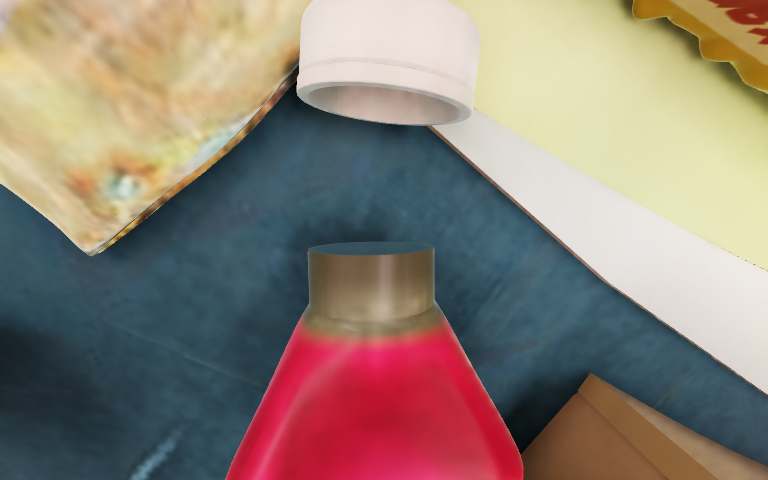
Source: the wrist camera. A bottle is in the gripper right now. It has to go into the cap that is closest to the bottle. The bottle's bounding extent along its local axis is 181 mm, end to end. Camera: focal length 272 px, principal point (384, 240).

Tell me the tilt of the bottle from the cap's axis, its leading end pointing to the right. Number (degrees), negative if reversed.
-7
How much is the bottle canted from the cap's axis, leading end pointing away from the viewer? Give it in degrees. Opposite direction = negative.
10
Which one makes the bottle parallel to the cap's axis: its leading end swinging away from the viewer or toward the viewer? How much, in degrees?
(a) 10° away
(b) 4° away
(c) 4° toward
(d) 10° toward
d
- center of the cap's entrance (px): (385, 109)
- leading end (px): (371, 246)
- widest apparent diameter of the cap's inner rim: 154 px
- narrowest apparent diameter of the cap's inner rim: 34 px
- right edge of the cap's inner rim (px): (458, 118)
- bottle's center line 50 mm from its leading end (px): (374, 414)
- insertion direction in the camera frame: [0.10, -0.96, -0.25]
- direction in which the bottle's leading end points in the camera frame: [-0.01, -1.00, -0.08]
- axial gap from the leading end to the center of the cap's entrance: 35.9 mm
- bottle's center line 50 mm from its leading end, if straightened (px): (357, 392)
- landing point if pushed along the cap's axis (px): (384, 109)
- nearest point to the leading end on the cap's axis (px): (371, 247)
